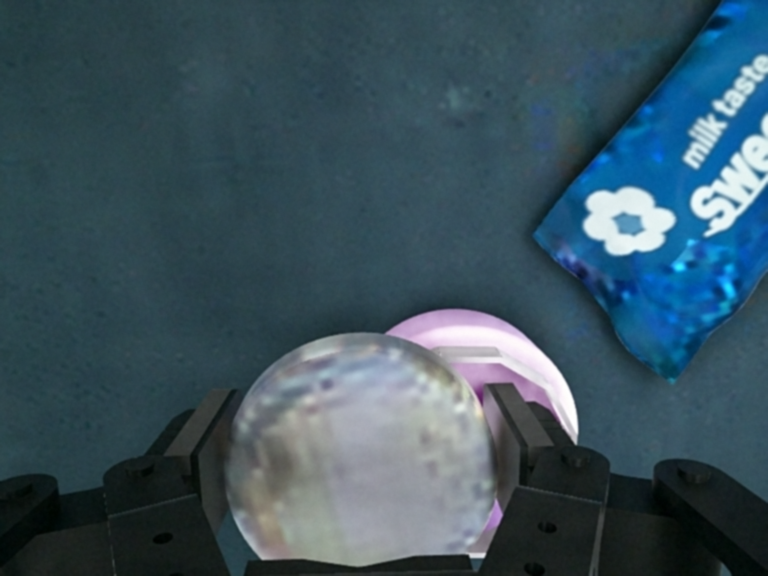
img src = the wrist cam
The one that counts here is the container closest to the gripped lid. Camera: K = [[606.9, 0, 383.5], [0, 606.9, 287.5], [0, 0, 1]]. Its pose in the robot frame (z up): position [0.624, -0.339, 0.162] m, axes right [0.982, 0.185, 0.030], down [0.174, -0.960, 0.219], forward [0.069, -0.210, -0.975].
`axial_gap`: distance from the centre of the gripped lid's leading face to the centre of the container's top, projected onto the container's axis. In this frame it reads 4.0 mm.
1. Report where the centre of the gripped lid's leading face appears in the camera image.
[362, 457]

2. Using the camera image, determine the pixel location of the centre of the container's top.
[466, 462]

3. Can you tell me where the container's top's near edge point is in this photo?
[451, 356]

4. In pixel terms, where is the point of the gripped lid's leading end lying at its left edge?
[232, 477]

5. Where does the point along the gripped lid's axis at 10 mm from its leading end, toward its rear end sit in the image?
[361, 480]

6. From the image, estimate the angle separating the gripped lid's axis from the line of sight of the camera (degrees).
29 degrees

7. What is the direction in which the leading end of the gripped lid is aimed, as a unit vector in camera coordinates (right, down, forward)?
[-0.03, -0.23, 0.97]

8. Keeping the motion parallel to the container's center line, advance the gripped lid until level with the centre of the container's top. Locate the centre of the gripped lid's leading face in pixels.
[362, 448]

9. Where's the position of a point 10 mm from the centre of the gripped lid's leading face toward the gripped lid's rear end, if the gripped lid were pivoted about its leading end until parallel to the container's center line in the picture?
[361, 480]

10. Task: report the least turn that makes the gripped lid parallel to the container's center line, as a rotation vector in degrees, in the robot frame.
[0, 0, 0]

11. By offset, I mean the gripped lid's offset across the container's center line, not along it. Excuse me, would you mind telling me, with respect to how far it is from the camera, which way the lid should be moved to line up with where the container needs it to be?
Farther from the camera

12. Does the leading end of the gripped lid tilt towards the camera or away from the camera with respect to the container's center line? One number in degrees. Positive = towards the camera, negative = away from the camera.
0

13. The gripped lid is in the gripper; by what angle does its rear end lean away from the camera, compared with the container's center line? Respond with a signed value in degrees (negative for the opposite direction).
0

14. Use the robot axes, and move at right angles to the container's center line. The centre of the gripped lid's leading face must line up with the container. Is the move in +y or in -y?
+y

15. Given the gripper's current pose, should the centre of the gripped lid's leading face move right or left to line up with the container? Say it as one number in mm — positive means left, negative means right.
-23.9
